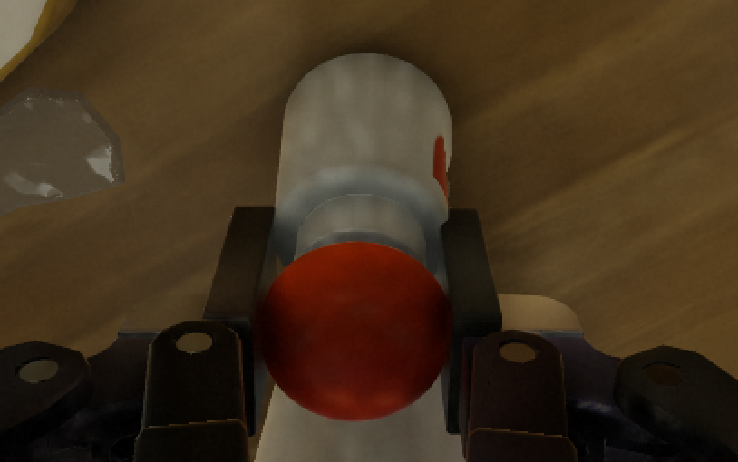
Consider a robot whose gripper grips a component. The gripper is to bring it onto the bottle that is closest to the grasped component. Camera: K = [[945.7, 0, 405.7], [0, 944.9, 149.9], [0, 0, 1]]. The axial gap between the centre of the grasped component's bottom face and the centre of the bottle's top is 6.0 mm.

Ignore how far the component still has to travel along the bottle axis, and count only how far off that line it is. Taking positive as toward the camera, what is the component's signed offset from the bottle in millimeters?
-2 mm
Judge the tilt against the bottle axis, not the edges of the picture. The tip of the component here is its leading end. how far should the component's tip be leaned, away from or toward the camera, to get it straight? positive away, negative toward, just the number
-8°
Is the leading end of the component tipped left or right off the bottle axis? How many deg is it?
1° left
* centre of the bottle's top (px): [359, 284]
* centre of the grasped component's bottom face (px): [356, 320]
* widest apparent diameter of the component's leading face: 188 px
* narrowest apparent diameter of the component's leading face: 155 px
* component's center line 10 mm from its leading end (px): [355, 359]
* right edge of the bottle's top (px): [427, 287]
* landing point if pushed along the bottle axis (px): [357, 295]
